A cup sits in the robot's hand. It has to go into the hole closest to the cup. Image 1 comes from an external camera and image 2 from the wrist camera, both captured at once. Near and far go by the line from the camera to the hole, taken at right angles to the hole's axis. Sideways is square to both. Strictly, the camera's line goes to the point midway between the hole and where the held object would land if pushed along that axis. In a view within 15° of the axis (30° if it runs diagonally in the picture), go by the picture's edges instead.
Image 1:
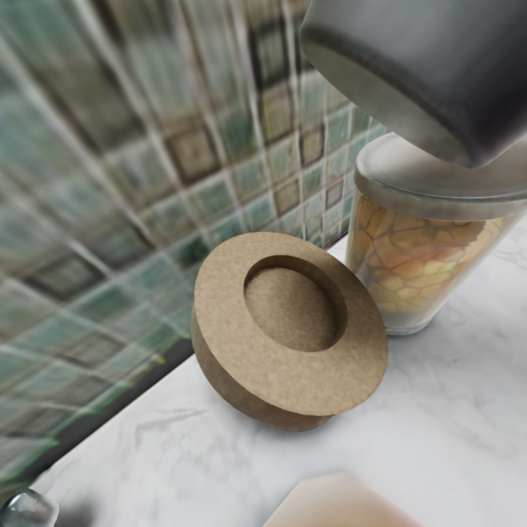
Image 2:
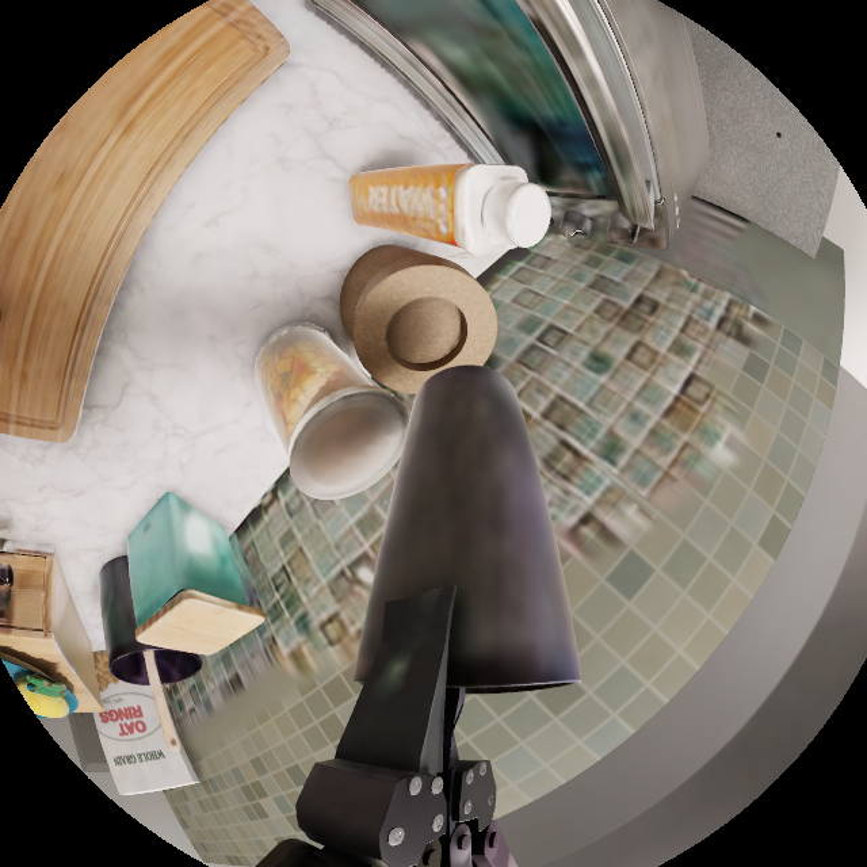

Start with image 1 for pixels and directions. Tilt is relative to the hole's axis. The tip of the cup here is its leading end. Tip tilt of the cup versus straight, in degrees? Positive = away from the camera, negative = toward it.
-7.7°
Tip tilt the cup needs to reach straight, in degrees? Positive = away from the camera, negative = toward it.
+7.7°
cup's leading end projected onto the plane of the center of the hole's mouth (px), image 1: (278, 288)
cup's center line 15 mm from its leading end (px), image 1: (423, 55)
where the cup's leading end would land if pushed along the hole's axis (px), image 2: (441, 338)
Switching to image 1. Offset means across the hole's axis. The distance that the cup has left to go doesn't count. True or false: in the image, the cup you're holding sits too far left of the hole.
True
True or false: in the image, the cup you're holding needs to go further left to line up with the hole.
False
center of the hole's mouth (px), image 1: (297, 294)
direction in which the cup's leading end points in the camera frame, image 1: [-0.47, 0.65, 0.60]
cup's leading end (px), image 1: (382, 110)
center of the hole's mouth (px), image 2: (426, 335)
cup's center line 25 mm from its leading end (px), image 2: (466, 433)
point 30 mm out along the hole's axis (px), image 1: (318, 265)
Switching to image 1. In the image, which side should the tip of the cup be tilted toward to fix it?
Right
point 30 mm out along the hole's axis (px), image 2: (431, 351)
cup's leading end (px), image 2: (465, 407)
